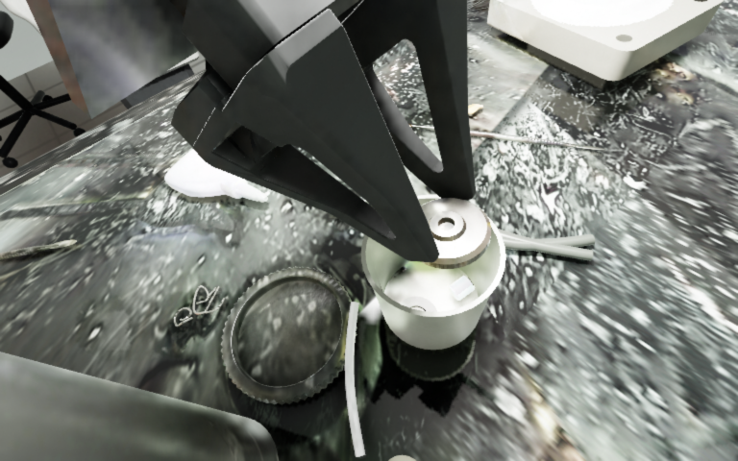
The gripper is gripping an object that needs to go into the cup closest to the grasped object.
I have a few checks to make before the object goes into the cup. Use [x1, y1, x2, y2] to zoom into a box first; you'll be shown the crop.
[270, 120, 580, 430]
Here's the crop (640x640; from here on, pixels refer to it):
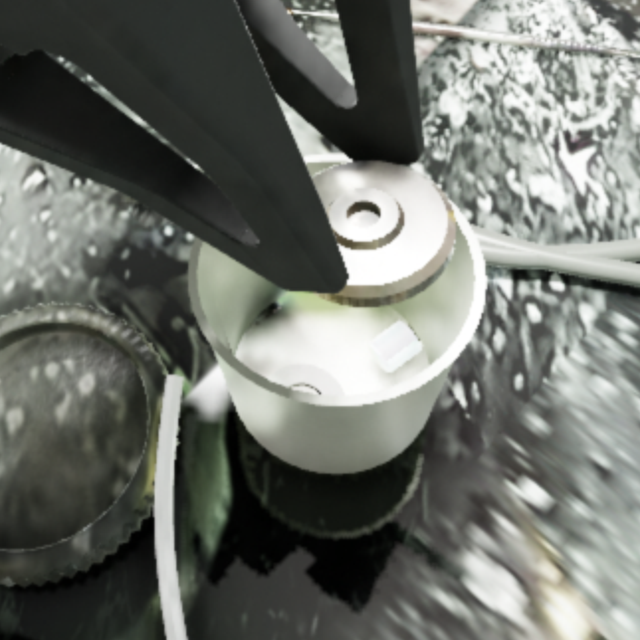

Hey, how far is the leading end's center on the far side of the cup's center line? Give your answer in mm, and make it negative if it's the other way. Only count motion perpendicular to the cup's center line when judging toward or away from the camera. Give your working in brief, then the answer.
Leading end at (365, 237), cup at (331, 265)
Gap along the axis ≈ 16.1 mm
Pushed straight in, it lands at (361, 282)
Its miss has a component of 14.9 px toward the camera
Scale that way ≈ 4.22 px/mm
Offset = 14.9 / 4.22 = 3.5 mm
So: -3.5

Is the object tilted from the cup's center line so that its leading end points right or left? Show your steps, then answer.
Leading end at (365, 237)
10 mm back along its center line: (362, 202)
If it were straight, that would be at (367, 205)
The difference has a component of 5.2 px left
At about 5.97 px/mm, that's 5.2 / 5.97 = 0.9 mm
Its top leans asin(0.9 / 10) = 5° that way, so its leading end points right
So: Right
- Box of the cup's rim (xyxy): [197, 161, 475, 395]
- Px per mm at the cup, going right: 4.9
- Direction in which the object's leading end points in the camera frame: [0.21, 0.61, 0.76]
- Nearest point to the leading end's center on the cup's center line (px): (332, 220)
